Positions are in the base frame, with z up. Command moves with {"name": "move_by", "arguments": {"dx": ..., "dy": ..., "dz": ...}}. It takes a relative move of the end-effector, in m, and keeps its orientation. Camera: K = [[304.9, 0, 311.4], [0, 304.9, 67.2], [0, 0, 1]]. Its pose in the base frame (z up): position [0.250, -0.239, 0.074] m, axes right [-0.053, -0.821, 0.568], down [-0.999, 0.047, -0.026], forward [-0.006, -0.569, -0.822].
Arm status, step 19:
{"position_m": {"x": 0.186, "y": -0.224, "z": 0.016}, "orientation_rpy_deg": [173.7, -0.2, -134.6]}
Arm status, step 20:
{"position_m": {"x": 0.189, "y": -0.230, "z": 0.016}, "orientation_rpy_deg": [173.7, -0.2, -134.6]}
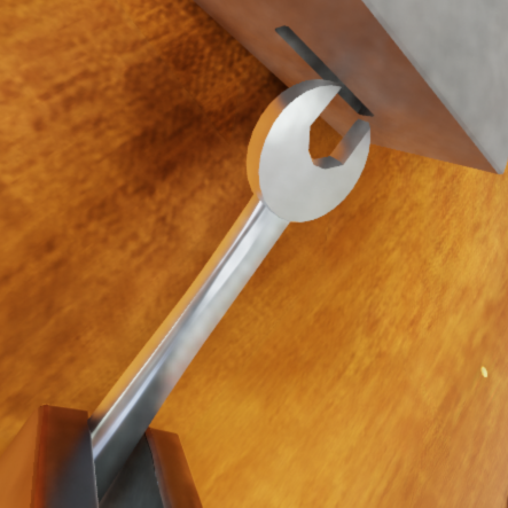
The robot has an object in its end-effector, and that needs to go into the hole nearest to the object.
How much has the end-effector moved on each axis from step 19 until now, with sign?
{"x": 0.003, "y": -0.006, "z": 0.000}
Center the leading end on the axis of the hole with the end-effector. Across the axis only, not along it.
{"name": "move_by", "arguments": {"dx": 0.005, "dy": 0.005, "dz": -0.001}}
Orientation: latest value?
[173.7, -0.2, -134.6]
